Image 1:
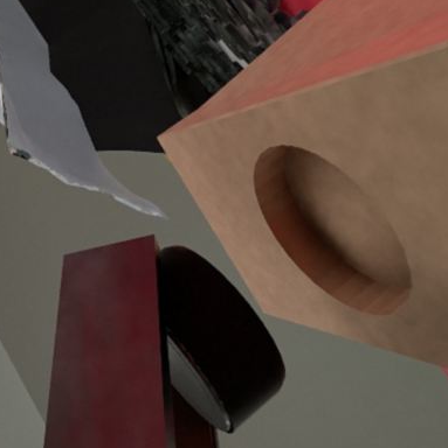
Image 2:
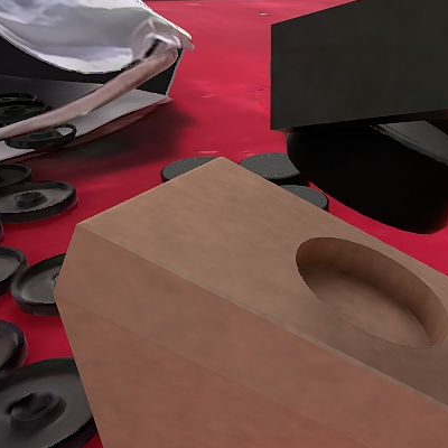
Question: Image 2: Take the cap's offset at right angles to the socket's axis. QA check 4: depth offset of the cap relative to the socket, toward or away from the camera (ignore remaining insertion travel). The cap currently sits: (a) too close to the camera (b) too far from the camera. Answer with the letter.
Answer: a
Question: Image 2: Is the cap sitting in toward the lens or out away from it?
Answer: in
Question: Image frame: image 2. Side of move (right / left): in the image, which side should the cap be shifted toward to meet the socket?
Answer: Right
